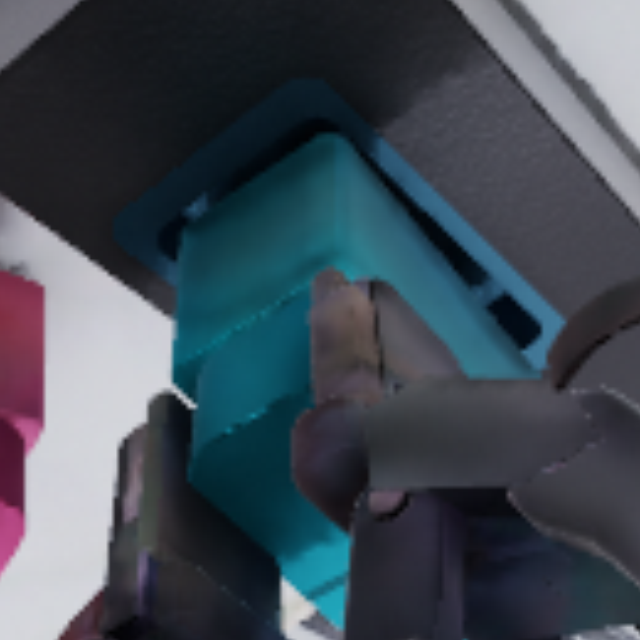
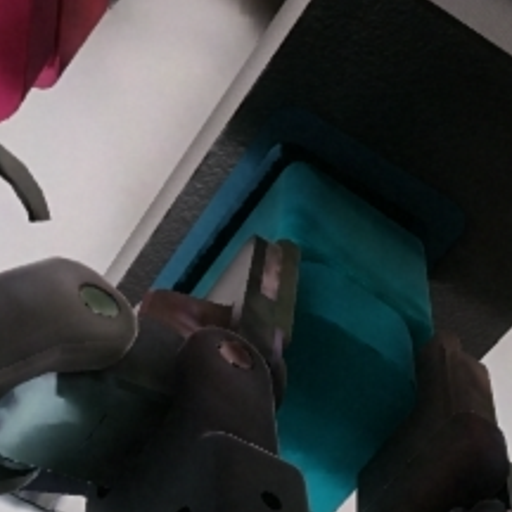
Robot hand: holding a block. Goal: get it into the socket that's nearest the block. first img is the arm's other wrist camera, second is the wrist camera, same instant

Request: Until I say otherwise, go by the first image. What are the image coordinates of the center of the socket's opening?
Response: (361, 289)
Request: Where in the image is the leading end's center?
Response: (370, 313)
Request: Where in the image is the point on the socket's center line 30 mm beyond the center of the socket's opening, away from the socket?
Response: (392, 415)
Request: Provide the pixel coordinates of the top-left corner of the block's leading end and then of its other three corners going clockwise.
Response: (170, 233), (334, 123), (551, 386), (400, 470)
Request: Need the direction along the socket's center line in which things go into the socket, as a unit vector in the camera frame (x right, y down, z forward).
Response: [-0.17, -0.71, 0.68]
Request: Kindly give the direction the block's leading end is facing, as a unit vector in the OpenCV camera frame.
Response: [-0.04, -0.63, 0.78]
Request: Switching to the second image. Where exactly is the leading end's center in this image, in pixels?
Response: (268, 322)
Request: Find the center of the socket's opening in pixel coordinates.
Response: (269, 301)
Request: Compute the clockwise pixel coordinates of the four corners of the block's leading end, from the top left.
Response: (296, 152), (432, 247), (244, 471), (115, 392)
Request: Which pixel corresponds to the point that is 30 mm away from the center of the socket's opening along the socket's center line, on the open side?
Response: (248, 393)
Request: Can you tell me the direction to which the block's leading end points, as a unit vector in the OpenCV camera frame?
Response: [0.03, -0.43, 0.90]
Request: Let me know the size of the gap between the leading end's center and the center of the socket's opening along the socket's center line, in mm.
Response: 7.0 mm
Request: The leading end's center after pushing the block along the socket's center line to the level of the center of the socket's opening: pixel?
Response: (273, 302)
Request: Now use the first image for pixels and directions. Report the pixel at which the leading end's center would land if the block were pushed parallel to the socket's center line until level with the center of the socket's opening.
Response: (363, 286)
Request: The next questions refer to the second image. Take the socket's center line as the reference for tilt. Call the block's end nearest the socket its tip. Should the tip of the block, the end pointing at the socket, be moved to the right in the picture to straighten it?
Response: Yes
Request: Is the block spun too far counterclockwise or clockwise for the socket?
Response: Clockwise
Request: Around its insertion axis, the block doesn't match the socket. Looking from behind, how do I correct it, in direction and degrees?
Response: Counter-clockwise by 3°
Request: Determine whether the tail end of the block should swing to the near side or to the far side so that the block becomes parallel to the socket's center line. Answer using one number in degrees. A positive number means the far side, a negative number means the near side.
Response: 10
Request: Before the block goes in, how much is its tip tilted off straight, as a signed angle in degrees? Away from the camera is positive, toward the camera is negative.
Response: +10°
